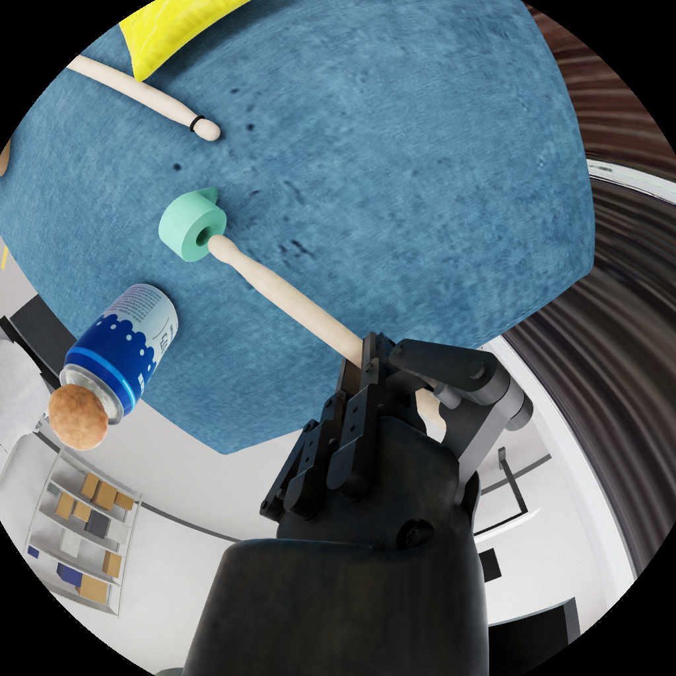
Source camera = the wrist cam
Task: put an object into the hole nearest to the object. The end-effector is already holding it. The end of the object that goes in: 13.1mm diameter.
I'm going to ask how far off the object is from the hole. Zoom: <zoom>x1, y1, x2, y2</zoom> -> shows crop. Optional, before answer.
<zoom>190, 190, 290, 290</zoom>
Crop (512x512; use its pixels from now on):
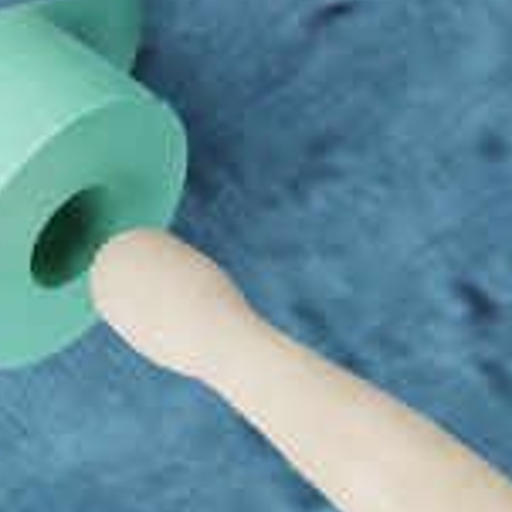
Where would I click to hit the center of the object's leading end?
(104,252)
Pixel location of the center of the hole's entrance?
(75,237)
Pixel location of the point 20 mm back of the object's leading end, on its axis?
(229,347)
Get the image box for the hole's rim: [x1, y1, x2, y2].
[30, 184, 120, 288]
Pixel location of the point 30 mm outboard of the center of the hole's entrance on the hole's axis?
(254,375)
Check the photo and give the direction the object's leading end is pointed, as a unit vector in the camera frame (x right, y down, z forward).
[-0.78, -0.60, -0.20]
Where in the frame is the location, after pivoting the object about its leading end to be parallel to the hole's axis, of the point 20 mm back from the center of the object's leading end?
(222,343)
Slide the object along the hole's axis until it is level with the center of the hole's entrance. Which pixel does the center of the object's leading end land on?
(84,236)
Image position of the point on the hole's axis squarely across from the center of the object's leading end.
(96,252)
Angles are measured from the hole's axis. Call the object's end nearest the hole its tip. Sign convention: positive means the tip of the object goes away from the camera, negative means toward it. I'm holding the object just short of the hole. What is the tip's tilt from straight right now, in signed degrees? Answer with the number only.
-8
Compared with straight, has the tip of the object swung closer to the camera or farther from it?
closer
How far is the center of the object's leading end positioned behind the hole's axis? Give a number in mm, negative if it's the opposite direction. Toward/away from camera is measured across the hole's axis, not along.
1.5
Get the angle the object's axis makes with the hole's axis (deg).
8°
